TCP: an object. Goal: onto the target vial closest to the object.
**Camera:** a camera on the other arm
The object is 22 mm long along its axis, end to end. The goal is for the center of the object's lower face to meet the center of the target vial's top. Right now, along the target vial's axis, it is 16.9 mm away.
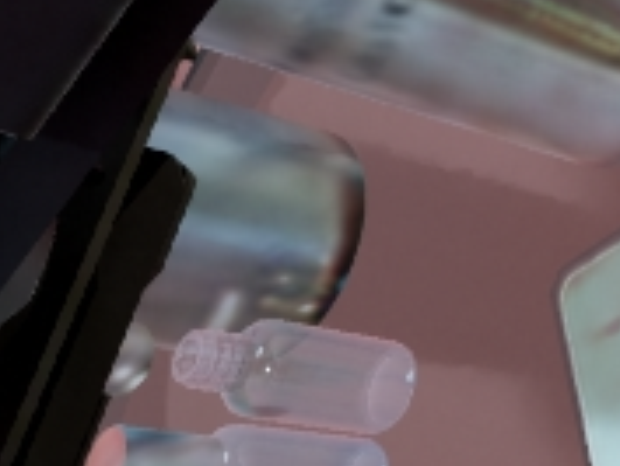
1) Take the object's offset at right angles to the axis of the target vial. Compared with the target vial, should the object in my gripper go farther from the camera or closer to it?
It should go farther from the camera.
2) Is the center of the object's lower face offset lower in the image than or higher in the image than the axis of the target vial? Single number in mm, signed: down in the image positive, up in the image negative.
2.8
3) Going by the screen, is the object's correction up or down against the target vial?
The correction is up on the screen.
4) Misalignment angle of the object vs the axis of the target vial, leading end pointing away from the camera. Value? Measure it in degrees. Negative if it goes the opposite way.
20
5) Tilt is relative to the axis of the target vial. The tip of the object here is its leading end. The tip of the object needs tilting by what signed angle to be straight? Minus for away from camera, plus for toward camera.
+20°
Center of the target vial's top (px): [187, 356]
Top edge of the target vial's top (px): [196, 329]
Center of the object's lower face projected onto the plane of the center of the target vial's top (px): [197, 370]
